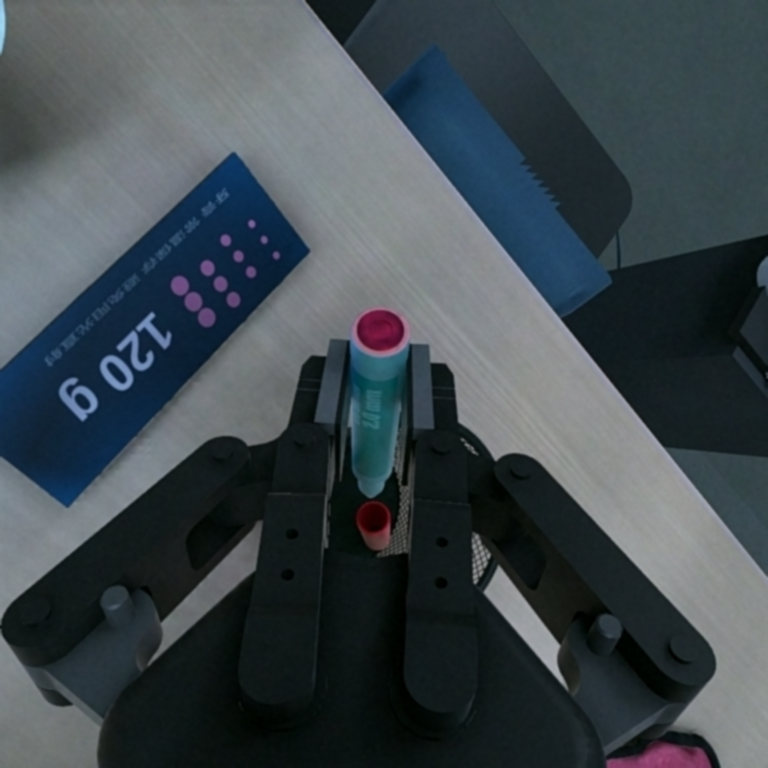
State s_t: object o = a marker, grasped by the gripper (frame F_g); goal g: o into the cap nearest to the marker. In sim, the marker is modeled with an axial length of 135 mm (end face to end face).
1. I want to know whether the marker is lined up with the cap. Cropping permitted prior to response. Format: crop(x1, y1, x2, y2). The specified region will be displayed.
crop(330, 470, 430, 570)
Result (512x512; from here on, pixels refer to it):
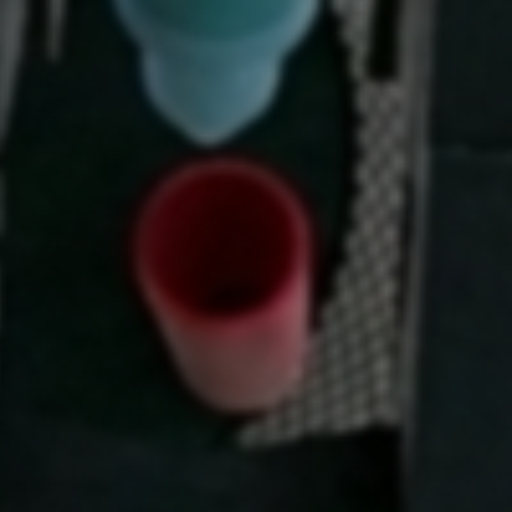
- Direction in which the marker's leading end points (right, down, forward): [-0.04, 0.48, 0.88]
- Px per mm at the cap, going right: 10.4

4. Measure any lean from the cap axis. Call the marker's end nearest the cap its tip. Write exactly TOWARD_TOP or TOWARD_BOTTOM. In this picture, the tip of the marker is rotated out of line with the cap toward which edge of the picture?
TOWARD_BOTTOM

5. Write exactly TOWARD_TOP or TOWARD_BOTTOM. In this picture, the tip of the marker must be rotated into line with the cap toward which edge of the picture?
TOWARD_TOP

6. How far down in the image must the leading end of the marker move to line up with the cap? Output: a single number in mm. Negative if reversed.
2.4

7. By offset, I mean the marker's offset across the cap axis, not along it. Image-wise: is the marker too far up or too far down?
Too far up

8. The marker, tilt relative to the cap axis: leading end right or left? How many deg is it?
4 degrees left

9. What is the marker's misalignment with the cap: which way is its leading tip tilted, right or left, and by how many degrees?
Left, 4 degrees
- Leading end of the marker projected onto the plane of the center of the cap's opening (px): (224, 219)
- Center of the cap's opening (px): (221, 244)
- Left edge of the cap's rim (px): (148, 244)
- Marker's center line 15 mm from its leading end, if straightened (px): (197, 76)
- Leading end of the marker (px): (207, 127)
